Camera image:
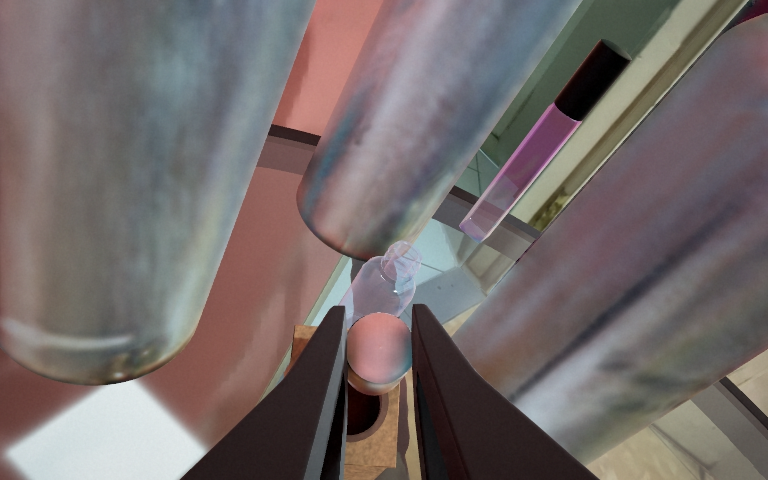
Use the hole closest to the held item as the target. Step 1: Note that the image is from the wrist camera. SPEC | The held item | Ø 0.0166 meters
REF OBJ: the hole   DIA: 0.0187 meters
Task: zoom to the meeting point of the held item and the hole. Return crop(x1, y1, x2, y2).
crop(260, 270, 470, 480)
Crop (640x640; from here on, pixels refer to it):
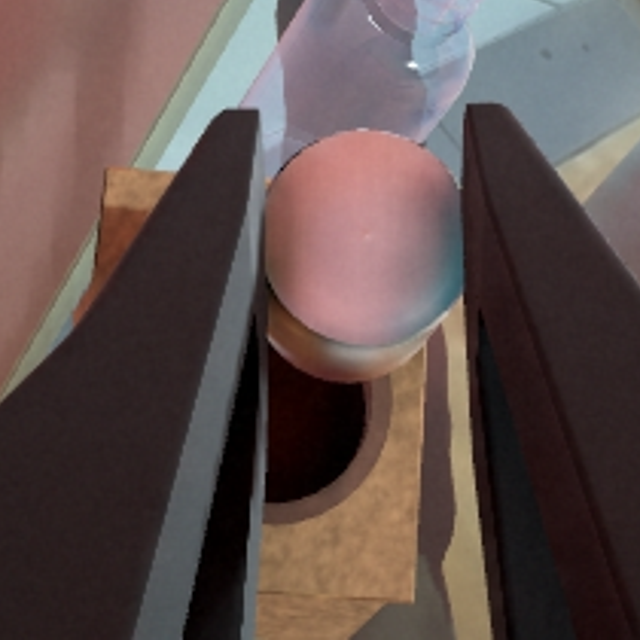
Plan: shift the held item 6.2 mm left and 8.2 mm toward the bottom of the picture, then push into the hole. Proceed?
Yes. It's already straight, so go ahead.
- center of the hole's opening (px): [274, 399]
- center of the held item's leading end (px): [347, 285]
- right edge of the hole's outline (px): [372, 399]
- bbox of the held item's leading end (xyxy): [252, 191, 441, 383]
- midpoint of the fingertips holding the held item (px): [363, 167]
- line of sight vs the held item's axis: 10°
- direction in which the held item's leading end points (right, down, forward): [-0.08, 0.38, 0.92]
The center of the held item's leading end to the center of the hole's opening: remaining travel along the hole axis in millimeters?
Hard to tell from nearly end-on: about 13 to 31 mm. A look from the side would help.
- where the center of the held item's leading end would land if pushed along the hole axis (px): [340, 312]
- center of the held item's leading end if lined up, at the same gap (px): [274, 382]
